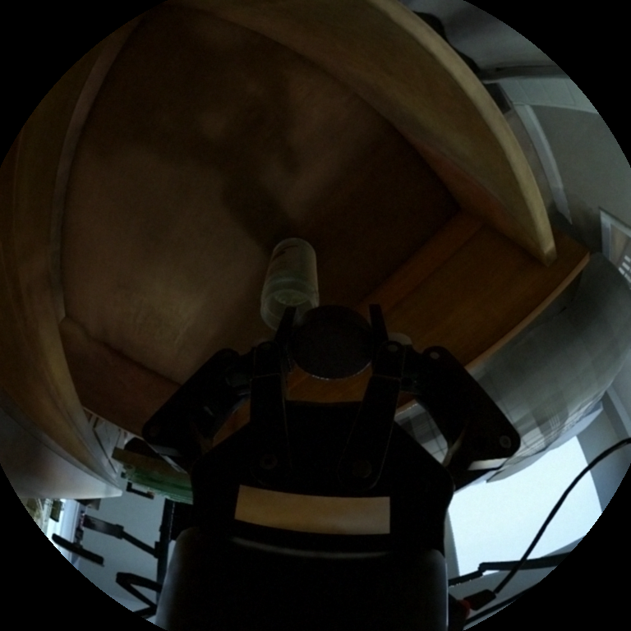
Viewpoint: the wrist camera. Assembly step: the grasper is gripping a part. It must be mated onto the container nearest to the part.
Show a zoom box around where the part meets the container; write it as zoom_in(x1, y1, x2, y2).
zoom_in(270, 210, 480, 420)
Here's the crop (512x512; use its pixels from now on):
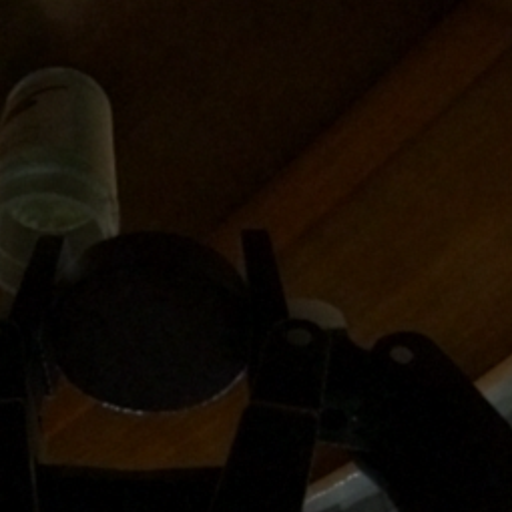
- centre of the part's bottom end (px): x=151, y=311
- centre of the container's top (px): x=45, y=251
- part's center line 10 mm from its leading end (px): x=150, y=342
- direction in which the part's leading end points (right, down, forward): [0.09, -0.58, 0.81]
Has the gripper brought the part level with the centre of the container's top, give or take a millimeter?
no
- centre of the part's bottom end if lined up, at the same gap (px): x=39, y=339
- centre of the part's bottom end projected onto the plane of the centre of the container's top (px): x=140, y=225
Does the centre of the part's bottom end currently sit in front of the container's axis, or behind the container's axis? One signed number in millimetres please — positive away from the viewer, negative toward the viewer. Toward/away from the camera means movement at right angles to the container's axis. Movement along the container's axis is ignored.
-8
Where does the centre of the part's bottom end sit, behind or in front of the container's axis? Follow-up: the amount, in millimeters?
8 mm in front
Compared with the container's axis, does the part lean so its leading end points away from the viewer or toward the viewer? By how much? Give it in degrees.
4 degrees away
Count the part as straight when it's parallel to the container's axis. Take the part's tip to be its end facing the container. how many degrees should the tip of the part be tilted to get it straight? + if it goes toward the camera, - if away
+4°
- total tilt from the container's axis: 9 degrees
